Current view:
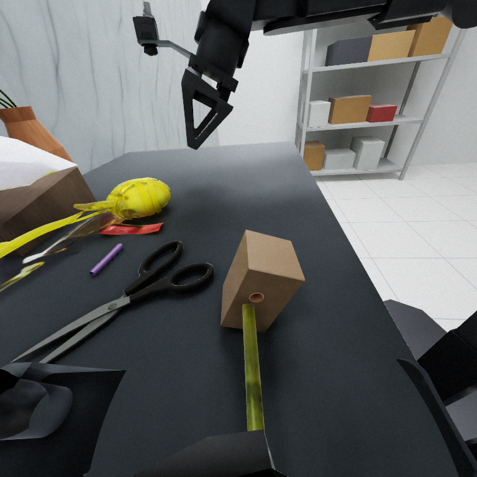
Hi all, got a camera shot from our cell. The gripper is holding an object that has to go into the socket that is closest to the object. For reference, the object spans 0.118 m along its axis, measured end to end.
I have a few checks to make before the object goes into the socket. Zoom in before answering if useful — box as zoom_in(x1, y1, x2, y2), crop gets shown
zoom_in(200, 260, 300, 360)
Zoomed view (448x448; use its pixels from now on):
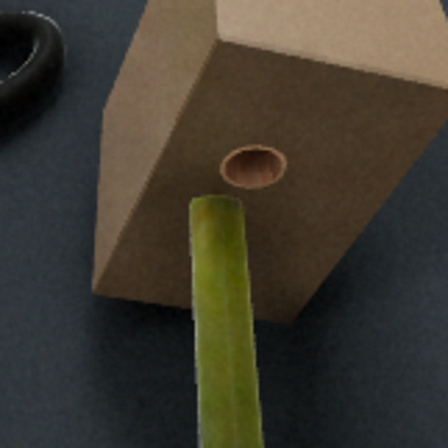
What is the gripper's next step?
Swing the object's tail end 7° towards the camera, pivoting on its leading end. Shift the object 5.8 mm right and 1.7 mm towards the camera. Then guide it straight in.
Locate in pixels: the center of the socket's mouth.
(253, 167)
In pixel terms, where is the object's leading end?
(215, 198)
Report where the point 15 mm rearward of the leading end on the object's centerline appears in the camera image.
(221, 305)
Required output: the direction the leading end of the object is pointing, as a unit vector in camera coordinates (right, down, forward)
[-0.02, -0.70, 0.71]
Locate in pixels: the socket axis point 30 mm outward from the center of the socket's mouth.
(275, 380)
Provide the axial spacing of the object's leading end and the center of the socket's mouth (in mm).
3.6 mm
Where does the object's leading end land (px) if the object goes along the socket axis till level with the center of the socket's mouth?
(214, 177)
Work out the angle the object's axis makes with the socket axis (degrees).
7°
